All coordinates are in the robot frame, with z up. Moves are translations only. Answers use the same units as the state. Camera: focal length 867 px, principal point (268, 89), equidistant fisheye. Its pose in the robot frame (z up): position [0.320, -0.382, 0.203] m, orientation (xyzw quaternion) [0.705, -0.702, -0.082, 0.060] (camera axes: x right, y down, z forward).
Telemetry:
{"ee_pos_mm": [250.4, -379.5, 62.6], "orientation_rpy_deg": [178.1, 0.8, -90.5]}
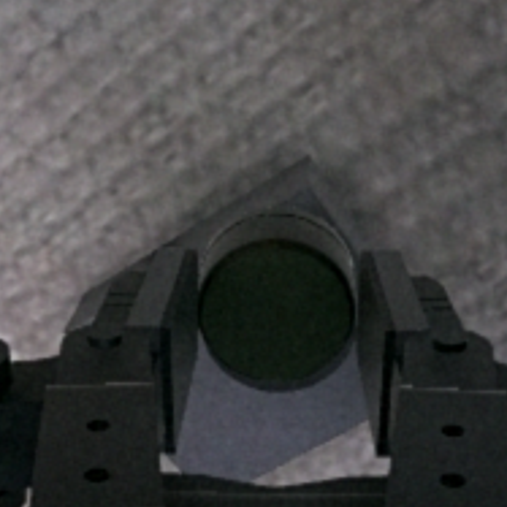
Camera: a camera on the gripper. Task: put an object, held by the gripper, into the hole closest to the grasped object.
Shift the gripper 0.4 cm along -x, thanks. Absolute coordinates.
[246.4, -379.5, 62.6]
